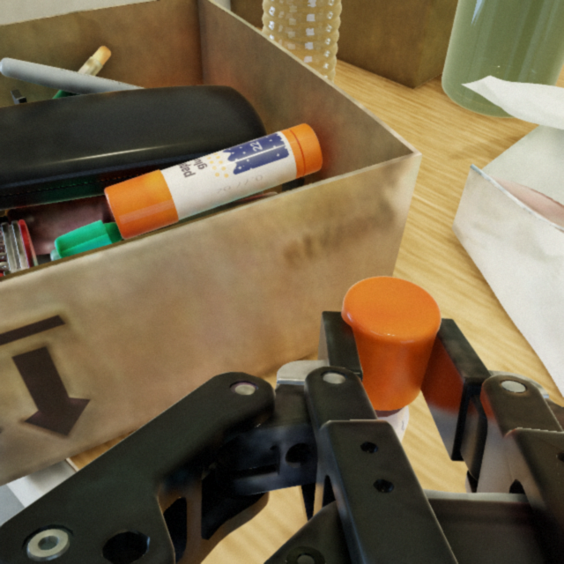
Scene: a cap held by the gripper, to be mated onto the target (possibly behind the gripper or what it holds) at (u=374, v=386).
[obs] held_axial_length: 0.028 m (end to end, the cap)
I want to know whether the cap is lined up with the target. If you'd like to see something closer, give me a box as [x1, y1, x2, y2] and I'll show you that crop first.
[270, 280, 480, 490]
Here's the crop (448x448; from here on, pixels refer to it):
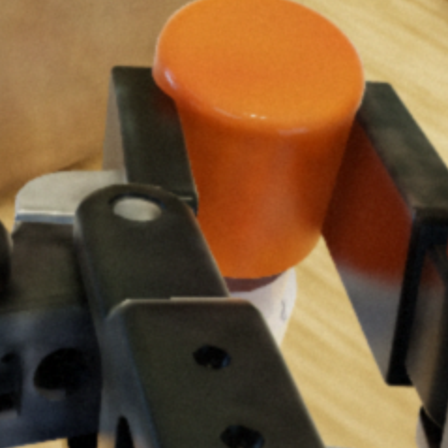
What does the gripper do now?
Tilt the cap's tail end 5° towards the camera, pivoting on its leading end. Then push it straight on.
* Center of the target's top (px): [222, 227]
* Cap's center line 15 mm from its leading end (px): [245, 125]
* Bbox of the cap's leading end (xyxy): [132, 133, 323, 279]
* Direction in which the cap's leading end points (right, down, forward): [-0.06, 0.77, 0.64]
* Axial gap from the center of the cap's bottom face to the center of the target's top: 5.9 mm
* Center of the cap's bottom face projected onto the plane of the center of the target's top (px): [221, 227]
